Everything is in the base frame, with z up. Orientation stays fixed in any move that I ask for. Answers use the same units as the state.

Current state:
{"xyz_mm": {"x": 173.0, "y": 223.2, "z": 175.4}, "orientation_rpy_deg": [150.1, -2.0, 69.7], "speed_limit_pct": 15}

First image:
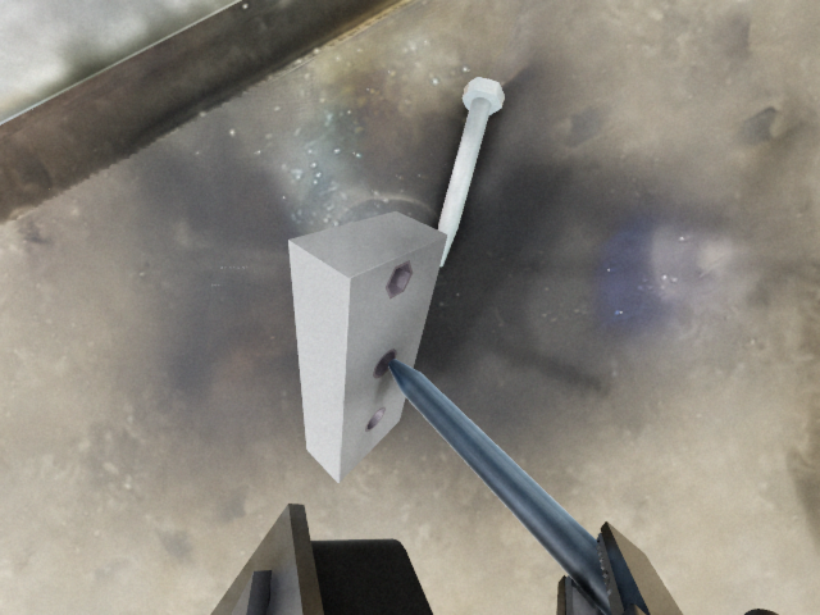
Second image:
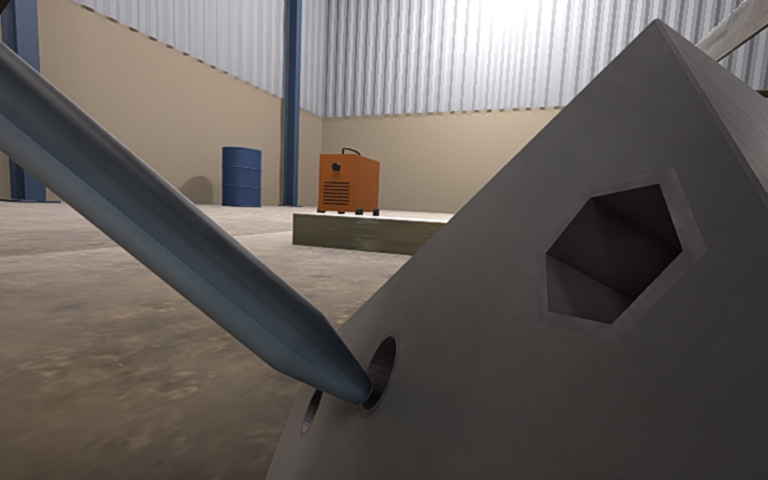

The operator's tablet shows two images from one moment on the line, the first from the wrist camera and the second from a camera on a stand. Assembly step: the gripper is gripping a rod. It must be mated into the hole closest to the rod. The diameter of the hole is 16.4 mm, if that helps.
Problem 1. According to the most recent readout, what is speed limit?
15%

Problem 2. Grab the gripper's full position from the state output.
{"x": 173.0, "y": 223.2, "z": 175.4}
